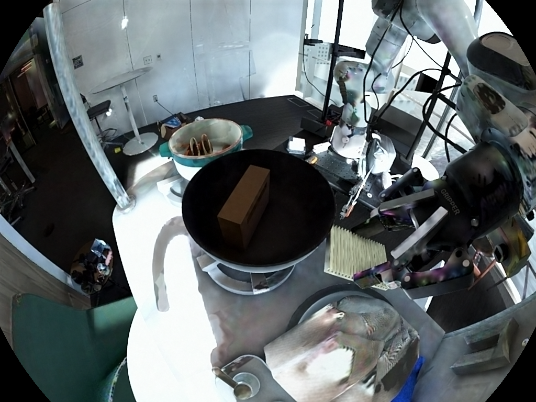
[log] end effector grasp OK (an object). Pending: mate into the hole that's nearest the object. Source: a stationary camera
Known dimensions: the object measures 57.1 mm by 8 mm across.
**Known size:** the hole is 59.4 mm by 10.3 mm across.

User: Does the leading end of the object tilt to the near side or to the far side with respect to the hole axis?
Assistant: near side
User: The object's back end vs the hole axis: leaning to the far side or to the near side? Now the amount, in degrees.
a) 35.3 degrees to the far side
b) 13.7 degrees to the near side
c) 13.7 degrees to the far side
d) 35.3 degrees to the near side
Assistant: c
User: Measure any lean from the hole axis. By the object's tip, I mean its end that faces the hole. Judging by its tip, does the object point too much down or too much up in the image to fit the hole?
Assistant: up
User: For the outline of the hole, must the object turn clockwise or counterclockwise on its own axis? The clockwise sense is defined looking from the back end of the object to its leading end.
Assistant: counterclockwise
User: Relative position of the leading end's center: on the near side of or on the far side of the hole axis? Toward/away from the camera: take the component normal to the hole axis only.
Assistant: near side
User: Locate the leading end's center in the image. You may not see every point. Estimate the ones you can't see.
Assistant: (327, 245)
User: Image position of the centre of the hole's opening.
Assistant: (257, 201)
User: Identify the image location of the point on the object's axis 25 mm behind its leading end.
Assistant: (348, 253)
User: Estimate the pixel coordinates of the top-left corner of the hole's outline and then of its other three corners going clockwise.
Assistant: (266, 181), (266, 187), (247, 224), (247, 219)
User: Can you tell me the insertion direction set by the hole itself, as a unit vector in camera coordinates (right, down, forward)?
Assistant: [-0.94, -0.28, 0.20]
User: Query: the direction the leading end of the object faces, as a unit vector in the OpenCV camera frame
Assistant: [-0.92, -0.38, -0.03]
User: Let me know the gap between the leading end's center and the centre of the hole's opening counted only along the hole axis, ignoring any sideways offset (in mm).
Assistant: 86.2
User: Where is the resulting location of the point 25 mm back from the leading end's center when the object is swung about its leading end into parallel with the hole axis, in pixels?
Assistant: (351, 251)
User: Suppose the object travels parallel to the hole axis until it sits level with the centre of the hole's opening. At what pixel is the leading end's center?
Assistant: (245, 219)
